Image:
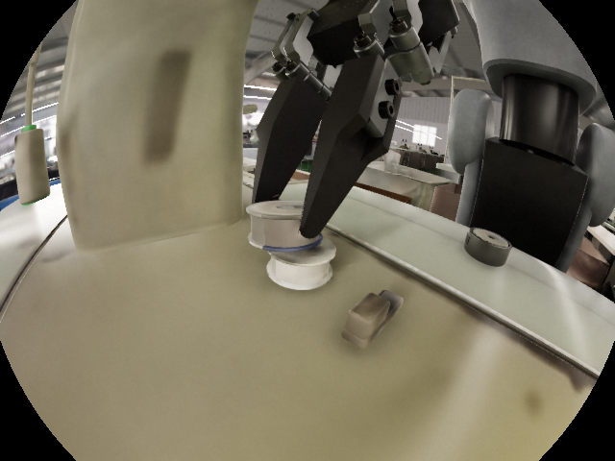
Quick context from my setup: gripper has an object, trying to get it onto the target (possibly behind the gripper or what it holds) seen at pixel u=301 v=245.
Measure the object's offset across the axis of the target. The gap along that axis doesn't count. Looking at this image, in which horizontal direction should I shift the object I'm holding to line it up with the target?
To the right.
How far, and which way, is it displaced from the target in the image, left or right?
6.0 mm left
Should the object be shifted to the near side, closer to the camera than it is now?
No
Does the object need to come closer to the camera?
No.
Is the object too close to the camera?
Yes.
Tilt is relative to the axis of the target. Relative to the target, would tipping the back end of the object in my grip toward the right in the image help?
Yes
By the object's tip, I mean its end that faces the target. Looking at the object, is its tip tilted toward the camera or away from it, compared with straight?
toward
